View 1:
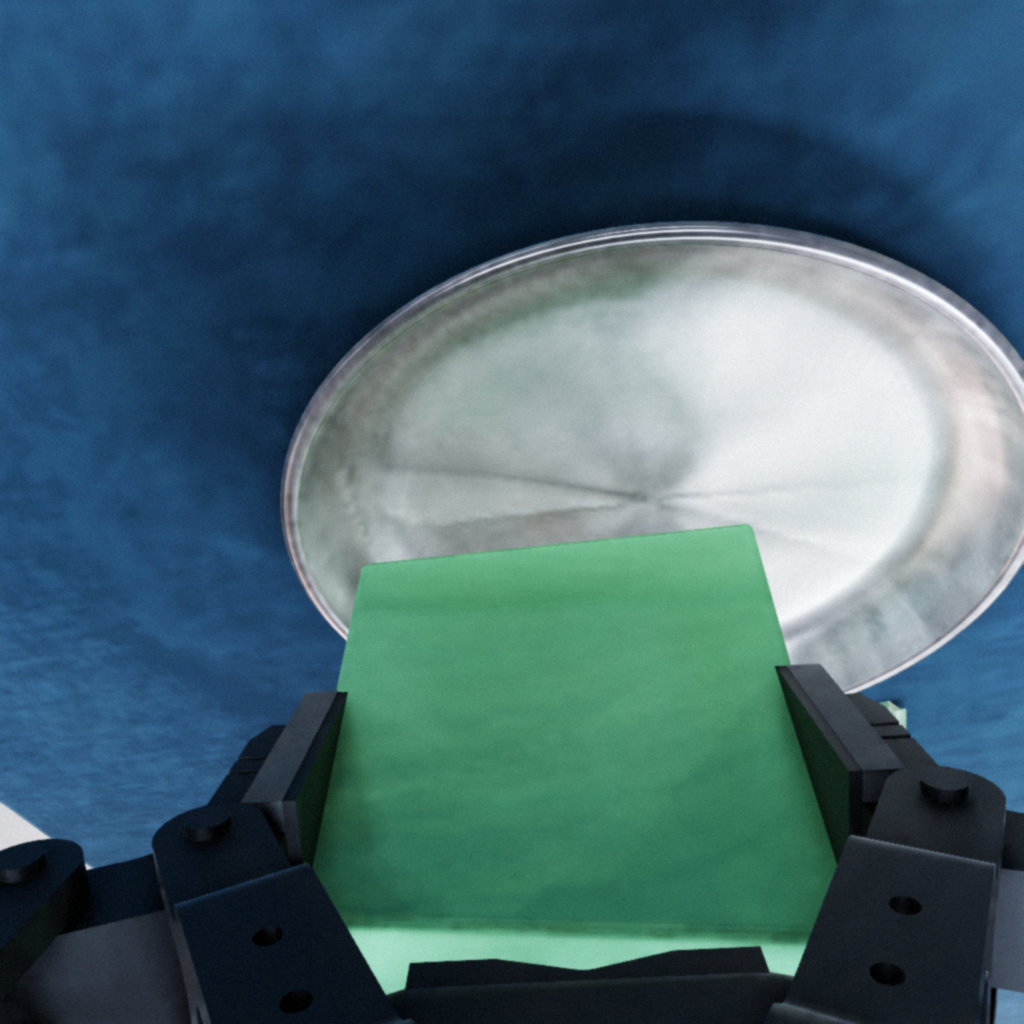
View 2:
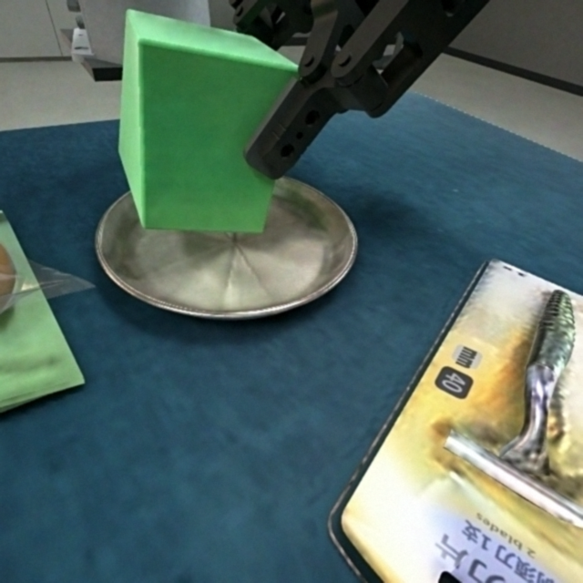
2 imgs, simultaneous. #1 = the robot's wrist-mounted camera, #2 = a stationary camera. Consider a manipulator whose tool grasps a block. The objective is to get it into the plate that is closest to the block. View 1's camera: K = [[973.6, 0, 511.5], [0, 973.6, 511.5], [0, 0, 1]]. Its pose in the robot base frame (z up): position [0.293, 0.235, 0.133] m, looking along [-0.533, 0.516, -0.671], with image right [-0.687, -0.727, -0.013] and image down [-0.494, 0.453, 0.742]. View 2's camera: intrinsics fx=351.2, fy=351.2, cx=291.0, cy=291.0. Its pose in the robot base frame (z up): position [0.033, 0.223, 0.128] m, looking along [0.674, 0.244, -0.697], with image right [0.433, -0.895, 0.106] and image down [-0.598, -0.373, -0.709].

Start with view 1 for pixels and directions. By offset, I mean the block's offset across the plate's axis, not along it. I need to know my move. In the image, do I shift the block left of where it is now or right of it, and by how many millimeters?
Right of it, 18.0 mm
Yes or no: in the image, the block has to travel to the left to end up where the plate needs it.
No
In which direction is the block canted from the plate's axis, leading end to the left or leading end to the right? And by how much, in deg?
left, 4 degrees
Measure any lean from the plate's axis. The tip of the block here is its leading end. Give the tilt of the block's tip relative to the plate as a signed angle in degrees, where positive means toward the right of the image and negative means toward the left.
-4°
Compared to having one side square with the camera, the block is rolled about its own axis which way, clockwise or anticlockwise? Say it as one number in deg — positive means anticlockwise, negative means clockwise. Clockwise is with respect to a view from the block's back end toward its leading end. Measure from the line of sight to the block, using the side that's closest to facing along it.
-1
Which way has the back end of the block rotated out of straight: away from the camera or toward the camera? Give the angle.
Toward the camera, 14°
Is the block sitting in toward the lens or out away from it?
out
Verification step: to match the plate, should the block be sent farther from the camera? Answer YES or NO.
NO
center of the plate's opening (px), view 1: (651, 552)
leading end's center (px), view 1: (564, 665)
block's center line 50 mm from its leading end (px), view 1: (590, 887)
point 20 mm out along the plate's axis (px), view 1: (660, 639)
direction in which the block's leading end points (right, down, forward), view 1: [-0.04, -0.55, 0.84]
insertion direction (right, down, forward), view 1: [0.01, -0.74, 0.67]
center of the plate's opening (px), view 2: (233, 223)
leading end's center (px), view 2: (189, 192)
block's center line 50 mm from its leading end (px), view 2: (208, 95)
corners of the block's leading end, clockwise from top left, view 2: (118, 151), (221, 165), (262, 234), (141, 231)
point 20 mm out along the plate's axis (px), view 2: (232, 191)
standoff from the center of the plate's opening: 12.4 mm
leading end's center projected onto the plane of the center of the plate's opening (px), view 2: (191, 212)
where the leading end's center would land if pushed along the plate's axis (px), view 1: (562, 614)
